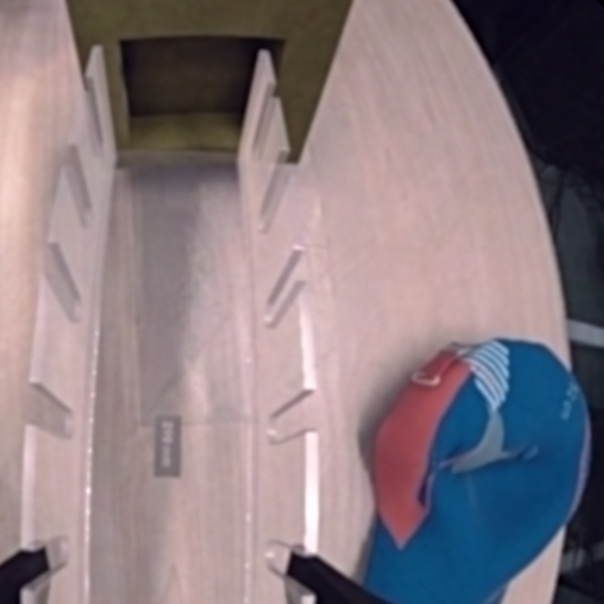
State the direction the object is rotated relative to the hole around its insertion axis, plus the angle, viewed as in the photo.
clockwise, 1.5°

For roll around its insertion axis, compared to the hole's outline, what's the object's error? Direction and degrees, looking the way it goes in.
Clockwise 1.5°

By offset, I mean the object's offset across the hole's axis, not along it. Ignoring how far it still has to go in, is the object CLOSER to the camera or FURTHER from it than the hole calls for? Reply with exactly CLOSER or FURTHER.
CLOSER

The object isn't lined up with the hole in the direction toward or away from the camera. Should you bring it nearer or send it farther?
Farther

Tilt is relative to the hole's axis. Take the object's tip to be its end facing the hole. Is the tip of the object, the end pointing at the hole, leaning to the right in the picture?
Yes

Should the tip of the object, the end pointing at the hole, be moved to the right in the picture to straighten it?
No

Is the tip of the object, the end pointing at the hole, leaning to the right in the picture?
Yes

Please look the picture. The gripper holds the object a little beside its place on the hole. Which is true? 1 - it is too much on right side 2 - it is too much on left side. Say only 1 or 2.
2

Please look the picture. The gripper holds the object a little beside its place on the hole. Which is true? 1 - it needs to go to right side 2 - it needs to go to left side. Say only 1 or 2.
1
